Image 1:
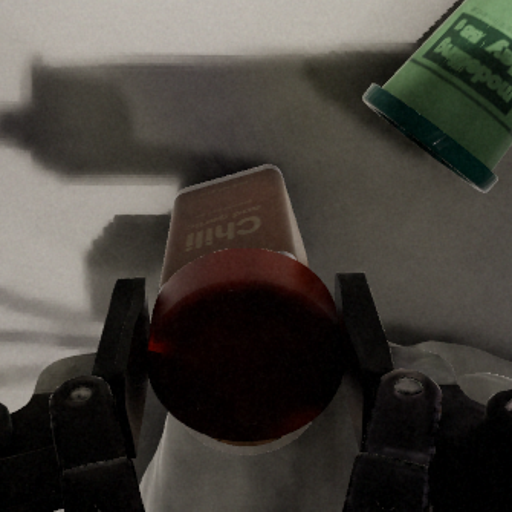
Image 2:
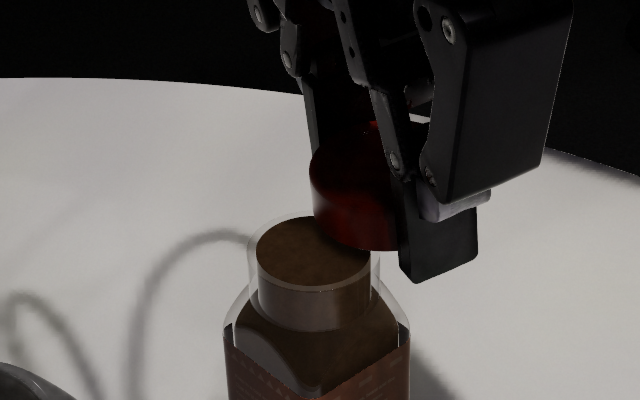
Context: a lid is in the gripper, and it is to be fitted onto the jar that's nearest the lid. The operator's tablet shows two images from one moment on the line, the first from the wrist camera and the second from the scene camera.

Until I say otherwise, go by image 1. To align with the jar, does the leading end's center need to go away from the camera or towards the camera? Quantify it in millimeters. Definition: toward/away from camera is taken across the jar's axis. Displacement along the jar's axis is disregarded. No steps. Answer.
away, 24.6 mm
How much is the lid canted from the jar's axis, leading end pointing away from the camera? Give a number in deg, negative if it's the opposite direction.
-4
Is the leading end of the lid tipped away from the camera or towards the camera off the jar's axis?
towards
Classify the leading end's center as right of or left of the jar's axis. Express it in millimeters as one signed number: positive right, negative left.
-0.1
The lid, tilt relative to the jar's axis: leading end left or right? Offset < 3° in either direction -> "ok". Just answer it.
ok
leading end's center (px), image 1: (244, 327)
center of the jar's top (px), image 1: (246, 395)
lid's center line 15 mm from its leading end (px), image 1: (245, 368)
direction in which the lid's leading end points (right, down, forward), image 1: [0.04, -0.39, 0.92]
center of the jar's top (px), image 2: (313, 249)
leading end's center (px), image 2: (389, 203)
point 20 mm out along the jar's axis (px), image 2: (311, 191)
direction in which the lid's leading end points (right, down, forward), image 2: [0.10, 0.80, 0.60]
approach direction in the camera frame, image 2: [0.02, 0.82, 0.58]
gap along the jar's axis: 7.6 mm
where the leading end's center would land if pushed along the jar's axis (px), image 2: (389, 224)
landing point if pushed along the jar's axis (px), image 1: (243, 310)
